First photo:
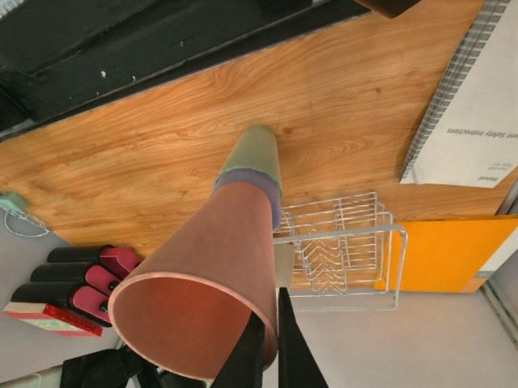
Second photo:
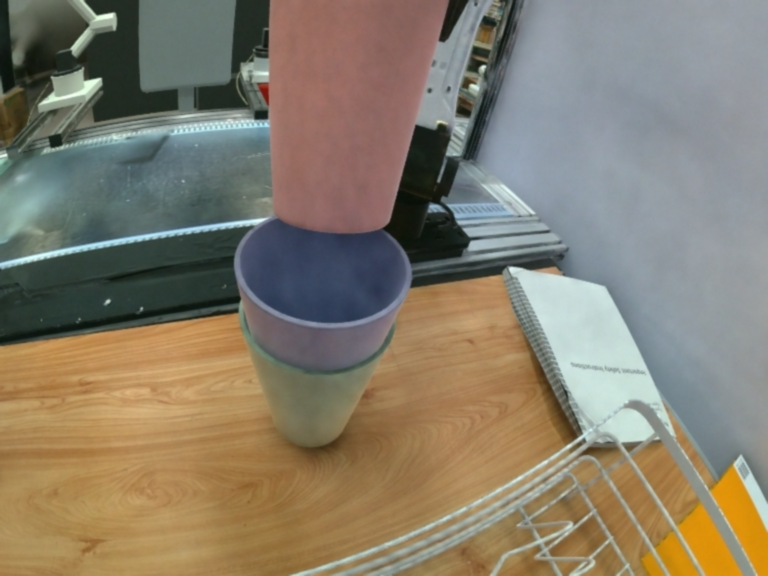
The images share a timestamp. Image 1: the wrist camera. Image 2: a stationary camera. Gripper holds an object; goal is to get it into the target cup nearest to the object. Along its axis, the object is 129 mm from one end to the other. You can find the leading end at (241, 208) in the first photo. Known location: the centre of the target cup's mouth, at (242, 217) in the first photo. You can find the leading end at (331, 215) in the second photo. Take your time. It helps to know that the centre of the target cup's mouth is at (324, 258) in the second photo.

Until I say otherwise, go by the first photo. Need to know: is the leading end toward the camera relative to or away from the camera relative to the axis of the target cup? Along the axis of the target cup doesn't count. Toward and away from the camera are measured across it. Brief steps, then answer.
The first photo: leading end at (241, 208), target cup at (242, 217)
The second photo: leading end at (331, 215), target cup at (324, 258)
Let g be the gap along the axis, d the offset away from the first photo's camera, and s the offset to the right in the first photo
s ≈ -2.8 mm
In the first photo it looks -9.0 mm out along the axis: 0.78 g + 0.63 d = -9.0
In the second photo it looks 22.7 mm out along the axis: 0.77 g - 0.63 d - 0.1 s = 22.7
Solving: g = 8.7 mm, d = -25.0 mm
Final answer: toward

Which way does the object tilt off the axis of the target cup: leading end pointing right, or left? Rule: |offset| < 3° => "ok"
right

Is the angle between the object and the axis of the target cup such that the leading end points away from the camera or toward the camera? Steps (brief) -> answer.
If it were straight, the object would be seen about 49° from end-on
It's seen about 33° from end-on
Its back end leans 49 - 33 = 16° toward the camera, so its leading end points away from the camera
Final answer: away
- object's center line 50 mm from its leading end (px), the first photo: (230, 238)
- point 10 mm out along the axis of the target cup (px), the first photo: (241, 224)
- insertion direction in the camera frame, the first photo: [0.11, -0.69, 0.72]
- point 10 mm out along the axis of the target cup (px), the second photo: (325, 242)
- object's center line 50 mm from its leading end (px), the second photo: (342, 120)
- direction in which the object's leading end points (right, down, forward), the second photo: [-0.14, 0.89, 0.44]
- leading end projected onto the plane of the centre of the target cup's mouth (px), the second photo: (329, 229)
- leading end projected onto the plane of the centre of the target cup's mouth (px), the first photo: (243, 202)

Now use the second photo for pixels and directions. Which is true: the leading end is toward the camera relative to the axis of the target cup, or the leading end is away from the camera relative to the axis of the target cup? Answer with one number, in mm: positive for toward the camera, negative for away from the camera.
-25.1

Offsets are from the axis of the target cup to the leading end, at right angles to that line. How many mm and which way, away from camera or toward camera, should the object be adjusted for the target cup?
25.1 mm toward the camera.
